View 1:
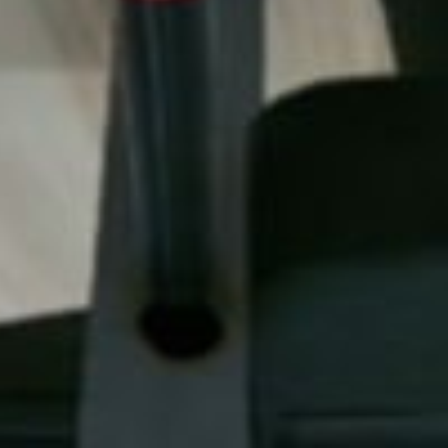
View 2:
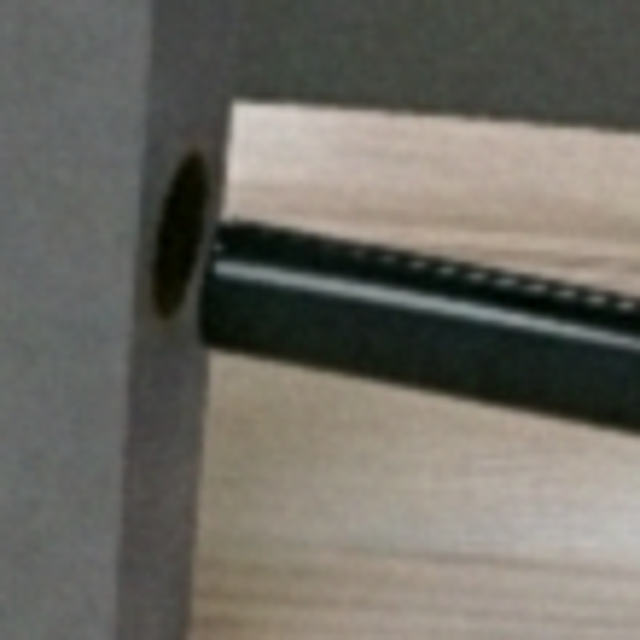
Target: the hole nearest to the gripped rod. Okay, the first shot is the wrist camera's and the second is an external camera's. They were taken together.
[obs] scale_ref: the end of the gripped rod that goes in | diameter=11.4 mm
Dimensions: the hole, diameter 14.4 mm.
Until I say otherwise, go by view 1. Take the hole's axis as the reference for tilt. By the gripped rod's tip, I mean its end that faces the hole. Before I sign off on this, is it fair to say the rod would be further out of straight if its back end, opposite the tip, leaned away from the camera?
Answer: Yes
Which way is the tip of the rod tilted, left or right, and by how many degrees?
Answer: Right, 5 degrees
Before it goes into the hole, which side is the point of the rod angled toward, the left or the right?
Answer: It's angled toward the right.
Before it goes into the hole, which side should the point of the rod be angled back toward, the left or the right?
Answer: It should be angled back toward the left.
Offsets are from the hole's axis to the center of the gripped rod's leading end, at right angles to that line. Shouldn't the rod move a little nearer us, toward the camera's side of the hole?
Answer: Yes
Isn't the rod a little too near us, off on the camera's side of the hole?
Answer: No
